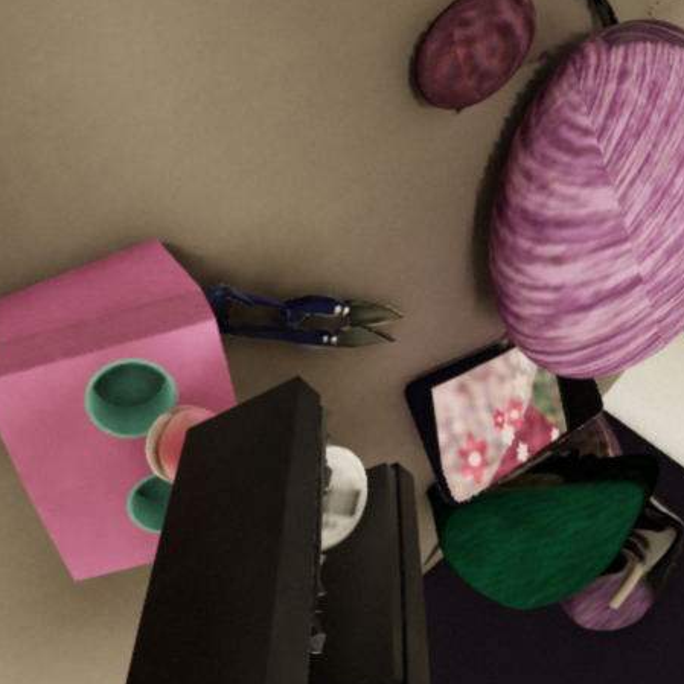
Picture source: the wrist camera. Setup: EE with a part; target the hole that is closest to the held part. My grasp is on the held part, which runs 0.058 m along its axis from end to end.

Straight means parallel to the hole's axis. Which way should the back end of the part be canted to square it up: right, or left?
It should be canted left.

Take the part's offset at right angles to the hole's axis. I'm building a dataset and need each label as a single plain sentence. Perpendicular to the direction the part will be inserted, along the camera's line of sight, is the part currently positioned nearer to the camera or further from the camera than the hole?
It is positioned further from the camera.

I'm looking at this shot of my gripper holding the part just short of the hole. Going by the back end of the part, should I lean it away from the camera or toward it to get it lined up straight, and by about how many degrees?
Away from the camera, 16°

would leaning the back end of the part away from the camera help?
yes

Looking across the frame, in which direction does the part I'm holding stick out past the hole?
To the right.

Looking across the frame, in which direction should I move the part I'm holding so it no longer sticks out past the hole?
To the left.

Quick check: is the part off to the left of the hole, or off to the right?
It's off to the right.
